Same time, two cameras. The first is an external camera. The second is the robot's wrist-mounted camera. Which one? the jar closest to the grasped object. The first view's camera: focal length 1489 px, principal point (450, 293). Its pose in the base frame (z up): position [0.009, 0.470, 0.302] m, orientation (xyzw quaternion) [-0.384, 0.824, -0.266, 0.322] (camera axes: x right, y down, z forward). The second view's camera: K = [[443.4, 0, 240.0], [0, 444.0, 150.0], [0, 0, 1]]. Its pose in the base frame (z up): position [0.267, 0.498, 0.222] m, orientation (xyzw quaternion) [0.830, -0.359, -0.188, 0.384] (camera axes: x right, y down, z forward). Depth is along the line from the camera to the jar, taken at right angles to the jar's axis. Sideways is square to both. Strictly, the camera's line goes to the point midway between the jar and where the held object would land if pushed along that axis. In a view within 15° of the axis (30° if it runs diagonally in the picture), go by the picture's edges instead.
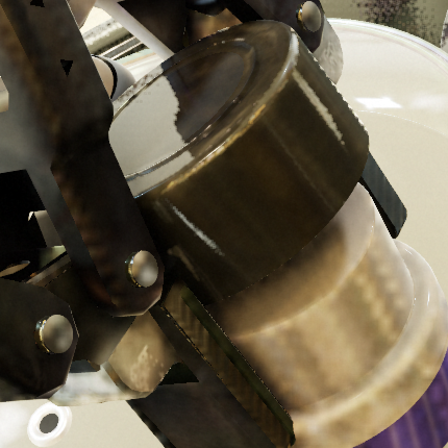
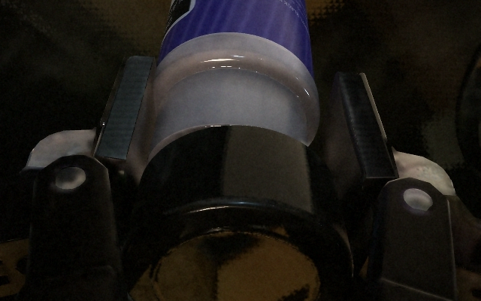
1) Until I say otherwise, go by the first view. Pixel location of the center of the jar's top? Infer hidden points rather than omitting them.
(262, 248)
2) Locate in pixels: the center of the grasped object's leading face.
(251, 208)
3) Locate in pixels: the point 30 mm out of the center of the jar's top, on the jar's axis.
(179, 104)
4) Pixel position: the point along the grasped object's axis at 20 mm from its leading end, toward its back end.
(175, 114)
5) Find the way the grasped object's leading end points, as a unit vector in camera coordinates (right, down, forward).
[0.50, 0.68, 0.54]
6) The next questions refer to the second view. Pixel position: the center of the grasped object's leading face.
(237, 205)
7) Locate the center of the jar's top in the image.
(227, 181)
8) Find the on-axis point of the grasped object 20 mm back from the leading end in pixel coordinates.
(236, 281)
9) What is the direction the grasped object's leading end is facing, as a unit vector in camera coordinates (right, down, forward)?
[0.01, -0.62, 0.78]
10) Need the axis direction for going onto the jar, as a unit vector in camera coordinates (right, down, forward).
[0.04, -0.77, 0.63]
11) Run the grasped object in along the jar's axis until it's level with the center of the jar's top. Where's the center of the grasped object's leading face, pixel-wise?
(239, 181)
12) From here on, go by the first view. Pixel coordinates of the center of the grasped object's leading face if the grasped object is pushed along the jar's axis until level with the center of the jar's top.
(267, 237)
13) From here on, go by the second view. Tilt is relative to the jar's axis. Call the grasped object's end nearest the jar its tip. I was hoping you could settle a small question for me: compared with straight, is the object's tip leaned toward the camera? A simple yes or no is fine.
No
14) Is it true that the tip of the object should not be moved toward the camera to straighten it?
No
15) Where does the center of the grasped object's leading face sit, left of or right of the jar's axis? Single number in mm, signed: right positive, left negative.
2.6
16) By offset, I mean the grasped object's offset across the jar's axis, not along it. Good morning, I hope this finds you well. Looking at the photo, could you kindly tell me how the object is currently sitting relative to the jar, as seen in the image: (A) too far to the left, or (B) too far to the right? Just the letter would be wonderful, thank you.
B
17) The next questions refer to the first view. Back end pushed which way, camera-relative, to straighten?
Toward the camera.
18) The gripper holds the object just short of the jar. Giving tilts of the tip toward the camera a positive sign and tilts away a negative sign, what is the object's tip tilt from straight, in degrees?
+8.8°
